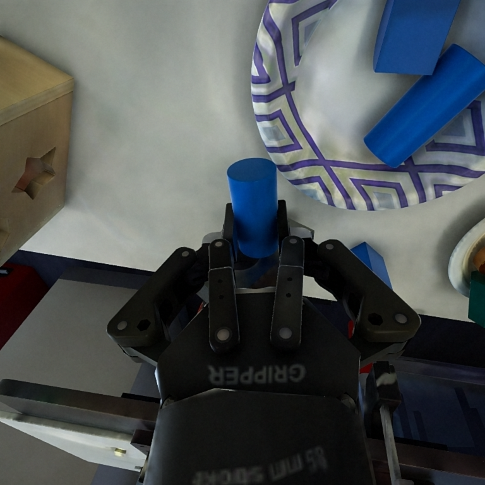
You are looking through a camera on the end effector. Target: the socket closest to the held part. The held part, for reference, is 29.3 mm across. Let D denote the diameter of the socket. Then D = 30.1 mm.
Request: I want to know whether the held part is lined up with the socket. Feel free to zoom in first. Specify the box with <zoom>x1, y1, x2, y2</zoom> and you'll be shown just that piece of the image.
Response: <zoom>180, 160, 330, 310</zoom>
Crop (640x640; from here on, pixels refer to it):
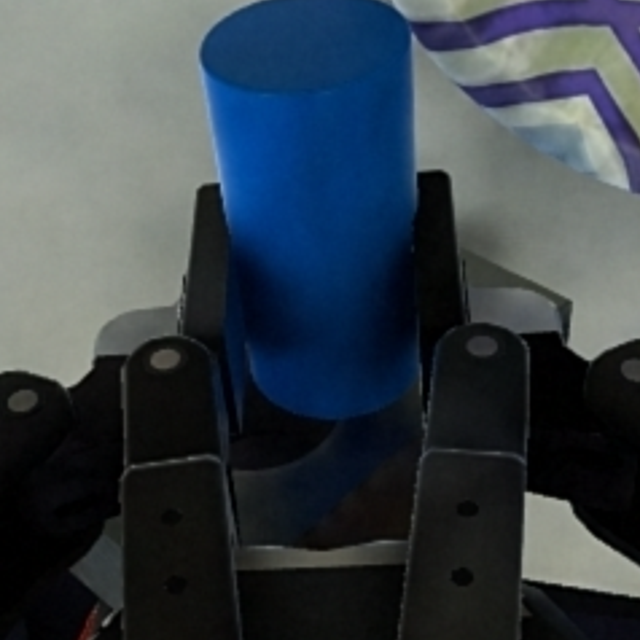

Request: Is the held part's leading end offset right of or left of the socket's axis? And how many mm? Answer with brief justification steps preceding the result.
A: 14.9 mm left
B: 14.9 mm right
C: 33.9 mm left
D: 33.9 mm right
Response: Leading end at (336, 358), socket at (255, 405)
Gap along the axis ≈ 9.6 mm
Pushed straight in, it lands at (339, 397)
Its miss has a component of 84.1 px right
Scale that way ≈ 5.66 px/mm
Offset = 84.1 / 5.66 = 14.9 mm
=> B

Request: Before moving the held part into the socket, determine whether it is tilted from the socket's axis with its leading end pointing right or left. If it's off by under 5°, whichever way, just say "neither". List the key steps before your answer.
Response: Leading end at (336, 358)
50 mm back along its center line: (310, 102)
If it were straight, that would be at (316, 104)
The difference has a component of 5.7 px left
At about 7.04 px/mm, that's 5.7 / 7.04 = 0.8 mm
Its tail end leans asin(0.8 / 50) = 1° that way, so its leading end points right
=> neither

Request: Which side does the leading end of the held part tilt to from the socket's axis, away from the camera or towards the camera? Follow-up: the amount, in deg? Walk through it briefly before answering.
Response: If it were straight, the held part would be seen about 46° from end-on
It's seen about 47° from end-on
Its tail end leans 47 - 46 = 1° away from the camera, so its leading end points towards the camera
=> 1° towards
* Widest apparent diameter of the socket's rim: 170 px
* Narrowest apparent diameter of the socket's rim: 121 px
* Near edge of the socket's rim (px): (260, 470)
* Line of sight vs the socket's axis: 44°
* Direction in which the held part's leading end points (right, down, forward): [0.11, 0.74, 0.67]
